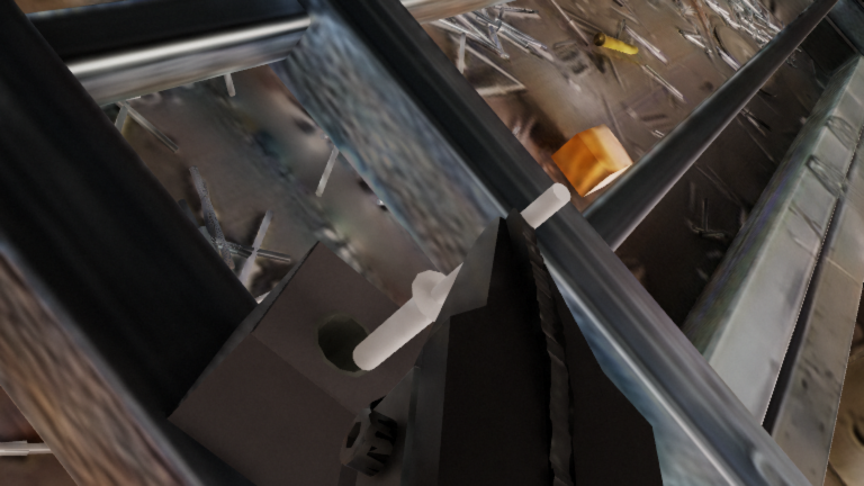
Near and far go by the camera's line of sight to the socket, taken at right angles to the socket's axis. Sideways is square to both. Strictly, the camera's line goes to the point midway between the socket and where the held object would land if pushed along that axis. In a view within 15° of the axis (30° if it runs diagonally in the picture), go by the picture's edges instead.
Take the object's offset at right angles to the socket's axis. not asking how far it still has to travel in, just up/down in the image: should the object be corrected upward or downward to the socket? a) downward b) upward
b
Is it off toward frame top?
No
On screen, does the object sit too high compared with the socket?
No
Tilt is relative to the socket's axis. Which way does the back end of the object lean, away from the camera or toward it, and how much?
Toward the camera, 8 degrees.
